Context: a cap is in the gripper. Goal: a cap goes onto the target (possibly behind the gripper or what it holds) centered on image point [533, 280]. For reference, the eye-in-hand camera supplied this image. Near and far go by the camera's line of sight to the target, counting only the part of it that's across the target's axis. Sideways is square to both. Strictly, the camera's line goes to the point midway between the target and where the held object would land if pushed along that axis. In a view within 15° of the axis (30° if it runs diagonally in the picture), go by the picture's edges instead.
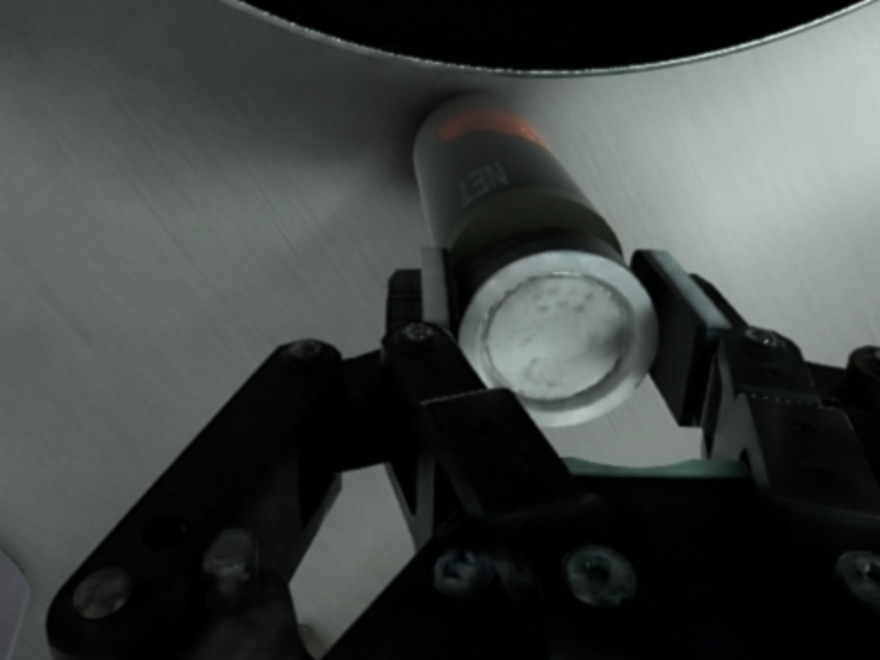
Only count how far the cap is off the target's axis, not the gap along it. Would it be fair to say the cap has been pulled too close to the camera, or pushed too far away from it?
pushed

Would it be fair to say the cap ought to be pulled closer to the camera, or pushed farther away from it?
pulled

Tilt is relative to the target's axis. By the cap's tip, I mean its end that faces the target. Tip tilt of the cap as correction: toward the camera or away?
As correction, the tip should be tilted 2° toward the camera.

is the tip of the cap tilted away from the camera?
yes
